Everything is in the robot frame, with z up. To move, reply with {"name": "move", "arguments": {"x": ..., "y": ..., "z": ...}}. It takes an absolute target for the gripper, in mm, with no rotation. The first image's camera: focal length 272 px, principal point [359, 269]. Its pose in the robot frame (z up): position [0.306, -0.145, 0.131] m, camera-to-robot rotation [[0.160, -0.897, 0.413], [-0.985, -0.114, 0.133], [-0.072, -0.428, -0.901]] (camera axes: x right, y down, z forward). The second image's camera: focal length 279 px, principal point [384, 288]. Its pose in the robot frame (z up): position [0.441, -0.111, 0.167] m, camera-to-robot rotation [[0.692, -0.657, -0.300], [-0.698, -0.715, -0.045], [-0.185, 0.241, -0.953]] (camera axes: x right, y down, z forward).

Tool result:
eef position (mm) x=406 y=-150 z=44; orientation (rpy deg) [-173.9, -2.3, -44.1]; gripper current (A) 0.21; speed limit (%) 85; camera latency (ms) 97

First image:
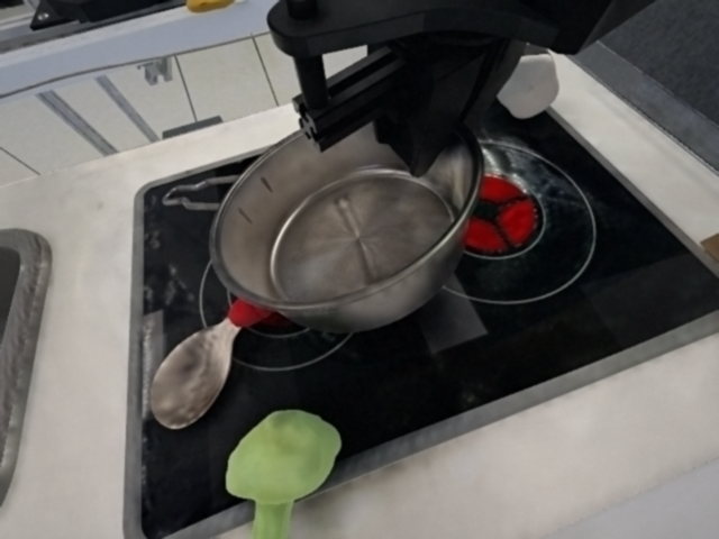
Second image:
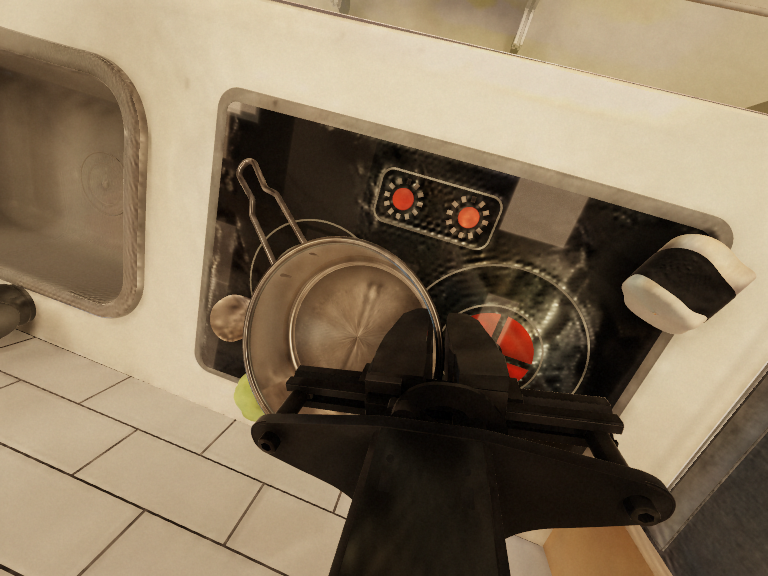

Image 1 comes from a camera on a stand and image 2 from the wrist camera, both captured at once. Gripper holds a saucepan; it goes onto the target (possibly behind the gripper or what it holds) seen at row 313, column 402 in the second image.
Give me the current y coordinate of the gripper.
-150

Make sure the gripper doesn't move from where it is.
{"name": "move", "arguments": {"x": 406, "y": -150, "z": 44}}
